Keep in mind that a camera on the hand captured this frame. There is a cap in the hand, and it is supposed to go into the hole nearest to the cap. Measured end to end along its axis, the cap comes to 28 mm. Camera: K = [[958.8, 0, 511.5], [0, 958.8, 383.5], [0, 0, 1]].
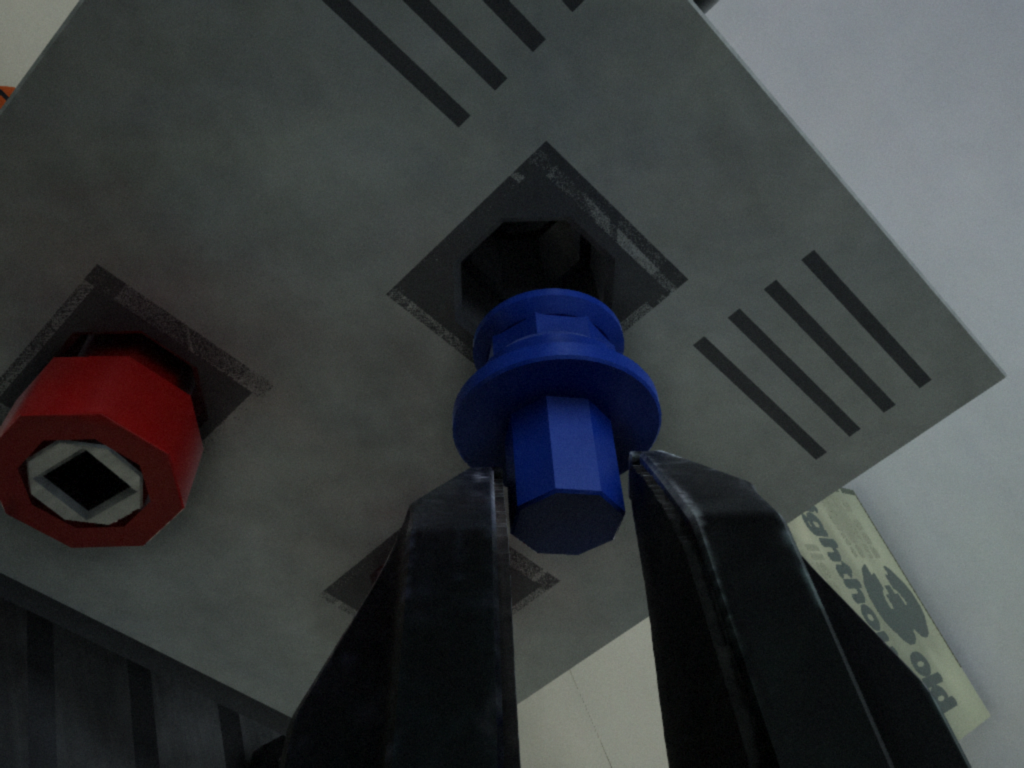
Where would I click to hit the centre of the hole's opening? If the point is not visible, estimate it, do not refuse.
[533, 288]

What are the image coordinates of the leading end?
[546, 334]

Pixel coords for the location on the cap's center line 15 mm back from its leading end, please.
[557, 427]

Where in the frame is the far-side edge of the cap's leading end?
[555, 381]

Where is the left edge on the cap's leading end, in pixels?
[477, 343]

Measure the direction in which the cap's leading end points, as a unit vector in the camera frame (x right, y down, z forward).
[-0.05, -0.72, 0.69]

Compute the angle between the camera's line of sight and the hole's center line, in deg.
30.0

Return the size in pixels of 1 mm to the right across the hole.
7.7

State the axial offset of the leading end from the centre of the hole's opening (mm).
10.7

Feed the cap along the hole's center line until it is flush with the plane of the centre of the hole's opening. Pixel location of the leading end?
[539, 289]

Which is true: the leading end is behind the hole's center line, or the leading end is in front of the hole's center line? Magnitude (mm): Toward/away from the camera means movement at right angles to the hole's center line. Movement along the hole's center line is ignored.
0.3 mm behind

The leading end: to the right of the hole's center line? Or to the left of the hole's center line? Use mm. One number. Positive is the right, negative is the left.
0.7

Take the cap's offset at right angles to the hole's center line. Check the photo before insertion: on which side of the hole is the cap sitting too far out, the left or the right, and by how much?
The right, 0.7 mm

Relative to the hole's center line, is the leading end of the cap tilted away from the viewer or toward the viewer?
toward

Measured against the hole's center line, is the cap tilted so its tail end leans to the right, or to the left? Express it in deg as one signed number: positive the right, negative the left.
-2.4

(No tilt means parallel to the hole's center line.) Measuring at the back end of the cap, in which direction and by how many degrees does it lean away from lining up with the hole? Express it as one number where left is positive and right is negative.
+2.4°
